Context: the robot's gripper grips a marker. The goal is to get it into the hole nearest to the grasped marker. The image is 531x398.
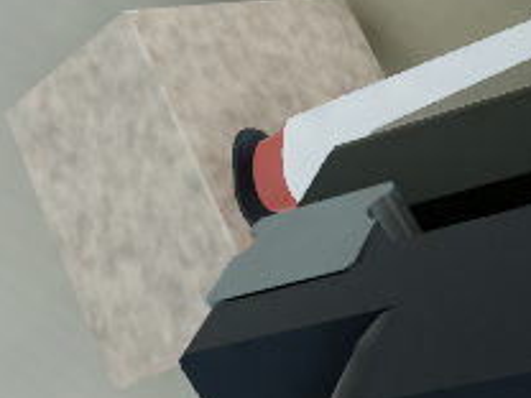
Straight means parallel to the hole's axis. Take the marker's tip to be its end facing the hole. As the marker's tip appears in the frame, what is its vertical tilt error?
Tip tilted up
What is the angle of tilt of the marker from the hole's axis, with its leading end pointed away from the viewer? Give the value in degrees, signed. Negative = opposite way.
-3
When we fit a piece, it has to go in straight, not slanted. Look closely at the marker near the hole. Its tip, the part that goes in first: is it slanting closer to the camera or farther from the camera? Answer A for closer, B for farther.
A
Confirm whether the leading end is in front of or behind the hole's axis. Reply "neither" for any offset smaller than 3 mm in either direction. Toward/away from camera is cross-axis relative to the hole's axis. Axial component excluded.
in front
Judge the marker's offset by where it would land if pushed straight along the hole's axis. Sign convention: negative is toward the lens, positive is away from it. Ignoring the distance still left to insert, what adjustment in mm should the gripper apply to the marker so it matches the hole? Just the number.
6
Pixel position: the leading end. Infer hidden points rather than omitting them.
(271, 179)
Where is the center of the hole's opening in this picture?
(273, 186)
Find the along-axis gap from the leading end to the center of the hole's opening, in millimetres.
5 mm
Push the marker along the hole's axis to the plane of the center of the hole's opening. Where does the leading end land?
(246, 197)
